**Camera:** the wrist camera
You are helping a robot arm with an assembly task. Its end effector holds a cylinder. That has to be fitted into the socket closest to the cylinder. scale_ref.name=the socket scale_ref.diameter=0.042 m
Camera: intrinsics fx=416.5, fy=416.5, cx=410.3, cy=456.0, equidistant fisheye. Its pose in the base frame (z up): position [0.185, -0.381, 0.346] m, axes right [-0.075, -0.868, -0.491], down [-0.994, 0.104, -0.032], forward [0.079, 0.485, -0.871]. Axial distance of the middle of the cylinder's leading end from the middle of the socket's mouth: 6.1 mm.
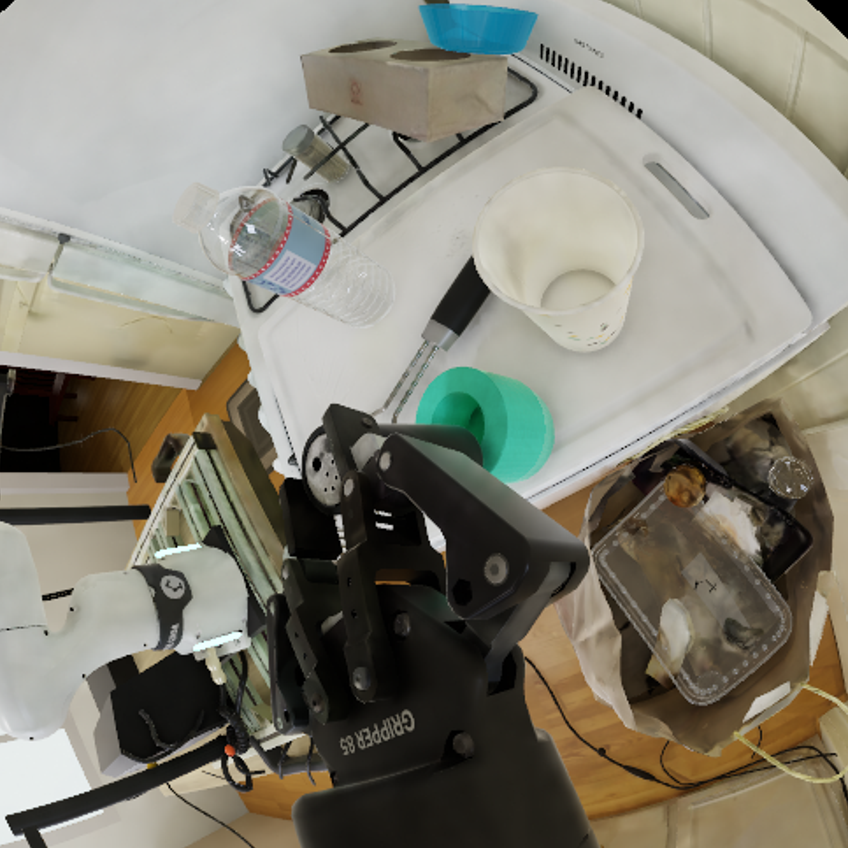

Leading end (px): (453, 460)
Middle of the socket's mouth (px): (456, 427)
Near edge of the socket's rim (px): (484, 427)
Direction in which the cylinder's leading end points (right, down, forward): [0.63, -0.04, 0.77]
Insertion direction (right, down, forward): [0.73, 0.00, 0.68]
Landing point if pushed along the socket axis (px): (460, 460)
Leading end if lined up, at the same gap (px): (449, 426)
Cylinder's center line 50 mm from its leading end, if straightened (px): (386, 461)
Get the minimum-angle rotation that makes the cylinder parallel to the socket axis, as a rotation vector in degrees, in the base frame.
[-7, 3, -1]
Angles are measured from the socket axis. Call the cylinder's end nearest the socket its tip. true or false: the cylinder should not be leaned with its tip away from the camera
true
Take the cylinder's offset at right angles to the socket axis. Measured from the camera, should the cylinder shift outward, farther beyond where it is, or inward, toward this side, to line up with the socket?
Outward
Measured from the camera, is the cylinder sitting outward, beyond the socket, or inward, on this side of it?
Inward
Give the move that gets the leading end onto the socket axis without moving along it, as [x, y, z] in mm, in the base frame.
[19.8, 1.1, -0.3]
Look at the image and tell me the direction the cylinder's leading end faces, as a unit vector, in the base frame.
[0.05, -0.18, -0.98]
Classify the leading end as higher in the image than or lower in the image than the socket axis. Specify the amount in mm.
Lower, 19.4 mm
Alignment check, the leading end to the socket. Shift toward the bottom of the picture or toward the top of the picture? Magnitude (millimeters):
Up, 19.4 mm
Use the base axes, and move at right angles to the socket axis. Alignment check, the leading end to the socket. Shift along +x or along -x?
+x
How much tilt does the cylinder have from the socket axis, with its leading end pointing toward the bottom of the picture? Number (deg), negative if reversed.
-2
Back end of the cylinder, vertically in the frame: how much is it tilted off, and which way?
2°, down
